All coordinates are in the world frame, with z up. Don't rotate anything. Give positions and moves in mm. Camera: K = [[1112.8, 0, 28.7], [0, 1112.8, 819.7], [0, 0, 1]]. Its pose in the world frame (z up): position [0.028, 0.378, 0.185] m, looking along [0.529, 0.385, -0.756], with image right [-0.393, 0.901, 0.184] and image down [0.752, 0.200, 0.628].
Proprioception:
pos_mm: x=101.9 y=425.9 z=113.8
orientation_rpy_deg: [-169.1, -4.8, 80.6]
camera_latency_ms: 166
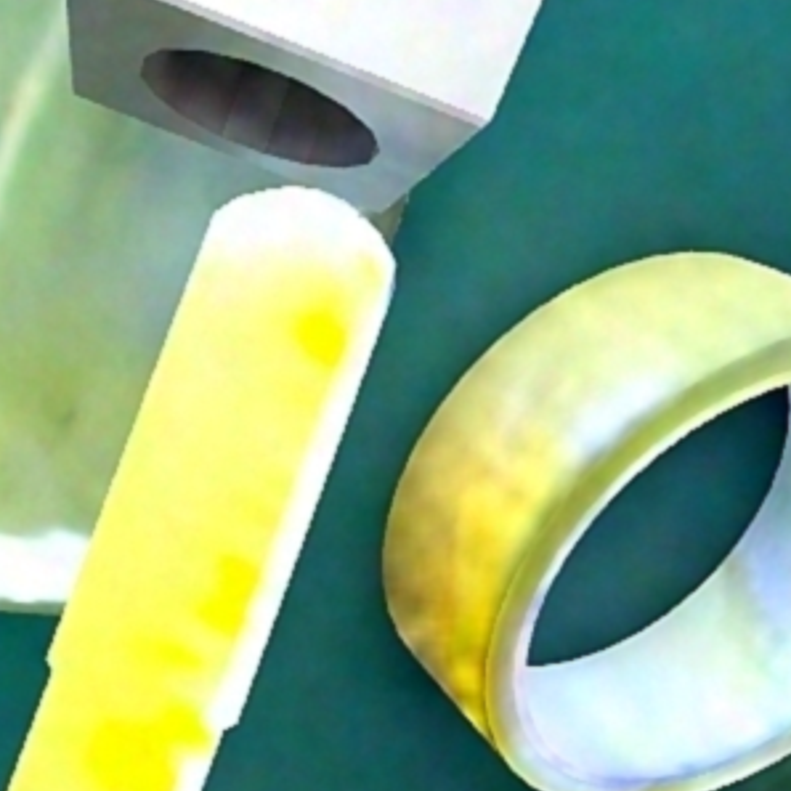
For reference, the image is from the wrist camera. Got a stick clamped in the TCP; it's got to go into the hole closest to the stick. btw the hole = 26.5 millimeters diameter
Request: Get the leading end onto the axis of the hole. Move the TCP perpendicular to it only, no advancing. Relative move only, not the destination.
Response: x=1.0 y=-8.8 z=-3.9
